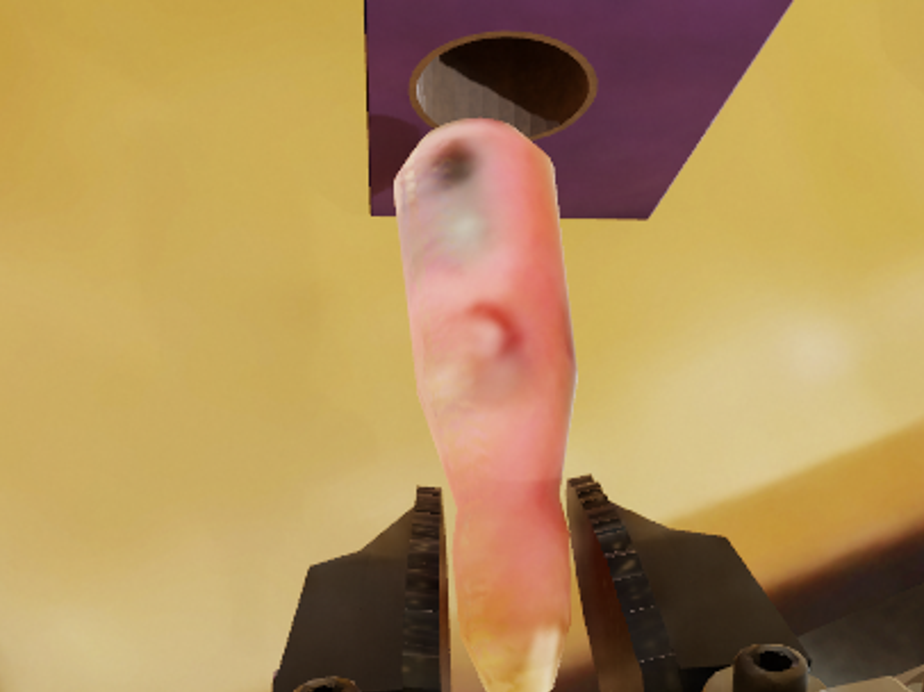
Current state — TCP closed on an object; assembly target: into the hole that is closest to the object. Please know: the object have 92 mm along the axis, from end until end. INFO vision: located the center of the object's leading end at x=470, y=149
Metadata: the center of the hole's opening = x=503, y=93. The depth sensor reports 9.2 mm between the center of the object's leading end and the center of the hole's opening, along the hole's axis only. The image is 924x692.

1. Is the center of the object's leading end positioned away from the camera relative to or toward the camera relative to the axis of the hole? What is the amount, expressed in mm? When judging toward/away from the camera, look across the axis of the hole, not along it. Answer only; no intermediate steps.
Toward, 3 mm

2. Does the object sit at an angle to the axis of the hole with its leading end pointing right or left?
Left

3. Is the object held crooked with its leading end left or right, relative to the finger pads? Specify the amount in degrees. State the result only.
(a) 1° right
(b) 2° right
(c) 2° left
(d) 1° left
c

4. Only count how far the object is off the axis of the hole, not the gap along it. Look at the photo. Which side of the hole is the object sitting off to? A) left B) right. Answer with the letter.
A

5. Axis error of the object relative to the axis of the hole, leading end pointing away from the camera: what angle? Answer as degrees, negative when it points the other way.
1
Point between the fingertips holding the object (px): x=503, y=516
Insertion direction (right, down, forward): [-0.04, -1.00, 0.07]
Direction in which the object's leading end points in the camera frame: [-0.10, -0.99, 0.09]
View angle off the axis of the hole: 60°
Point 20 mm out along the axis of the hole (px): x=509, y=233
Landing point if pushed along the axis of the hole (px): x=468, y=83
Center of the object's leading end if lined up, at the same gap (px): x=506, y=157
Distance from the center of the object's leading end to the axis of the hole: 6 mm
